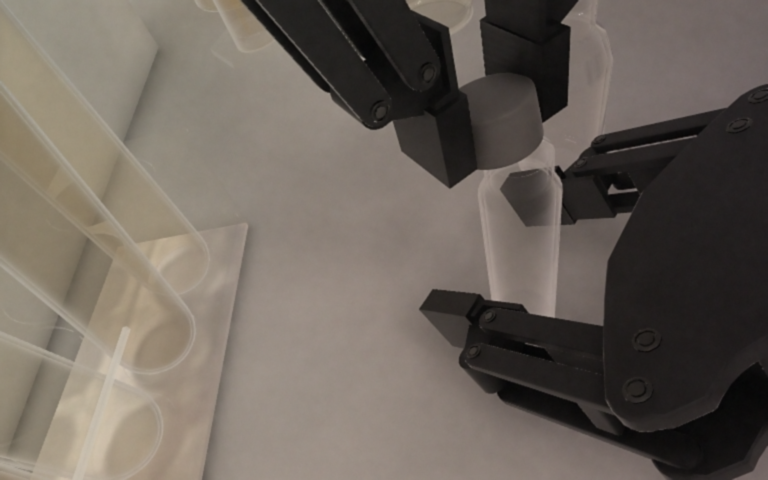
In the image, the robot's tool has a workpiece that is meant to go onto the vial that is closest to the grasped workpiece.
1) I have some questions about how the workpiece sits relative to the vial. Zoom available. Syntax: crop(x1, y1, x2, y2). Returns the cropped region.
crop(390, 60, 580, 250)
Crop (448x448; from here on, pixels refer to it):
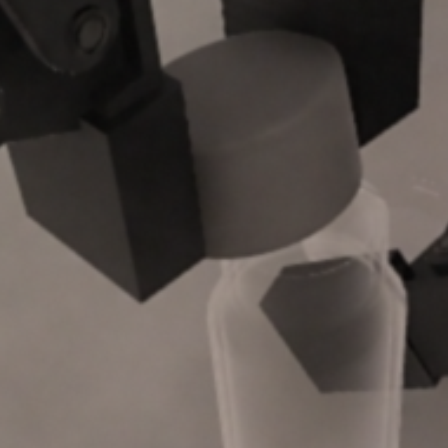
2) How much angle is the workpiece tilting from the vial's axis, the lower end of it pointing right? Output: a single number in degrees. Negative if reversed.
8
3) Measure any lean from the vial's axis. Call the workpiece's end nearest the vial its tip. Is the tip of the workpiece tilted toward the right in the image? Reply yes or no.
yes
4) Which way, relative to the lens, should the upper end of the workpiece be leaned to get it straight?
Toward the lens
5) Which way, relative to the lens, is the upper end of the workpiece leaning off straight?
Away from the lens
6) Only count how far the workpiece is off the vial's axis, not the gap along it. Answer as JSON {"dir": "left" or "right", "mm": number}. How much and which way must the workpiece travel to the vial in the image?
{"dir": "right", "mm": 4}
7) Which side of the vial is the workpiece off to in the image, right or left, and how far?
Left, 4 mm
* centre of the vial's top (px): (300,212)
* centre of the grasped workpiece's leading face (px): (255,197)
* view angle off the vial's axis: 47 deg
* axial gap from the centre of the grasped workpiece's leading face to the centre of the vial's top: 3 mm
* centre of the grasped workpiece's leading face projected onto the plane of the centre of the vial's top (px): (257,219)
